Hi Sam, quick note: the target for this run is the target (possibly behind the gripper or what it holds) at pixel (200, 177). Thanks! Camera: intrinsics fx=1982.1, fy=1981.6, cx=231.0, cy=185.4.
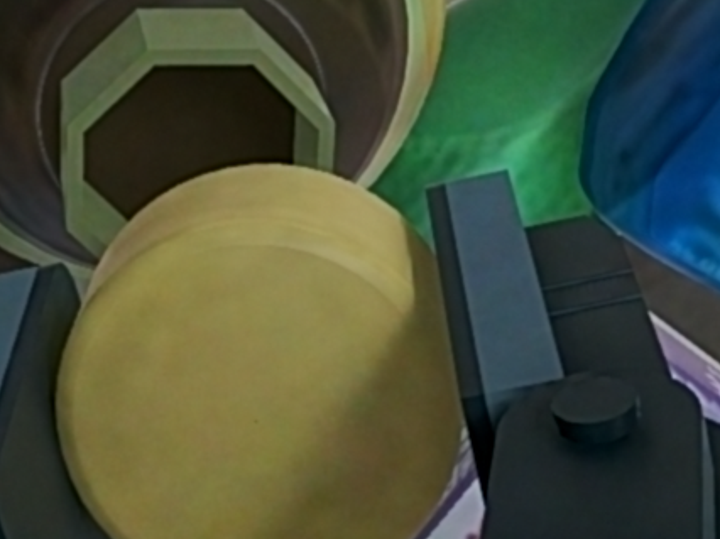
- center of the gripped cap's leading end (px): (271, 344)
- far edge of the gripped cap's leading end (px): (319, 515)
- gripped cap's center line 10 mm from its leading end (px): (263, 388)
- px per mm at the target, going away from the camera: 10.4
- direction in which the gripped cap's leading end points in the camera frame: [0.08, -0.26, 0.96]
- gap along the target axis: 20 mm
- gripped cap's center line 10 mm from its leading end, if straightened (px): (289, 400)
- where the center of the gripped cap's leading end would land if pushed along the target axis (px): (240, 247)

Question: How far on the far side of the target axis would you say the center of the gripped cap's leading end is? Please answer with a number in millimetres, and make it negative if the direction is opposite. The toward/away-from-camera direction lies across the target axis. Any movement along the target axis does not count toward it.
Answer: 8

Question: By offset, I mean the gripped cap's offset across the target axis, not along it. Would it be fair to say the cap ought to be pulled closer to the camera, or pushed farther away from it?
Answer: pulled

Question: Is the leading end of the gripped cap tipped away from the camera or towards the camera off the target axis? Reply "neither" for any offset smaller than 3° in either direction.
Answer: away

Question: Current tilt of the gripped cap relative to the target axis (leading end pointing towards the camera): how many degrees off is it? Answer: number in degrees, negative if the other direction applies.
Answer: -9

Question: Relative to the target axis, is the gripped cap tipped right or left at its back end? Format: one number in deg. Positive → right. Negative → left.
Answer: -9

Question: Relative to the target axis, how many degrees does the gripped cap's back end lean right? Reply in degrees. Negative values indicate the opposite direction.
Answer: -9

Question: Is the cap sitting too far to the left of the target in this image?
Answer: No

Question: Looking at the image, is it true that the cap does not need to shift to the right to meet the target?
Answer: Yes
